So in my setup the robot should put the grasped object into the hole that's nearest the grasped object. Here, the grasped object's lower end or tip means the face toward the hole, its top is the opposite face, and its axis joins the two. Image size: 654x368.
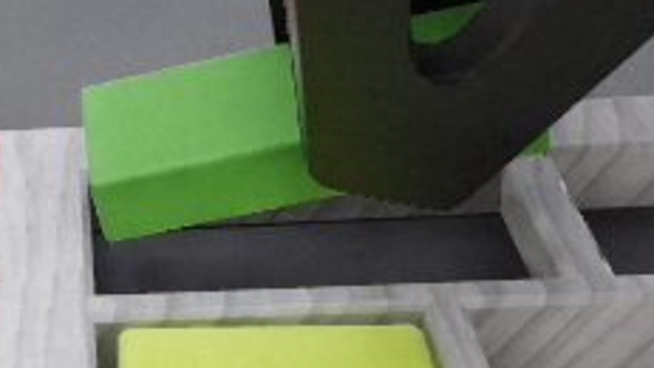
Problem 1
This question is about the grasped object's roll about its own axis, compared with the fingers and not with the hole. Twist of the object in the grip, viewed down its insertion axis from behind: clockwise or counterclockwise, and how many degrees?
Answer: Counterclockwise 2°
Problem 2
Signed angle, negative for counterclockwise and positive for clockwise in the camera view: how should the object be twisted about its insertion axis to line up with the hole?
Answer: 2°
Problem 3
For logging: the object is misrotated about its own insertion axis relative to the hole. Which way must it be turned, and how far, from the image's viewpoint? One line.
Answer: clockwise 2 degrees
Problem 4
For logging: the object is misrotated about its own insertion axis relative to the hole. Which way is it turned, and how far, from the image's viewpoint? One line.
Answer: counterclockwise 2 degrees
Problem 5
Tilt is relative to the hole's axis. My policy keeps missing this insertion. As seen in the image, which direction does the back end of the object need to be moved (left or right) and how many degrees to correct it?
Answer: Right, 10 degrees
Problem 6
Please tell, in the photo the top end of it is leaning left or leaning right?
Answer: left
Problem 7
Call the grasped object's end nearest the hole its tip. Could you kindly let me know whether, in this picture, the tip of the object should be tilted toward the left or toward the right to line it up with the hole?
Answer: The tip should be tilted toward the left.
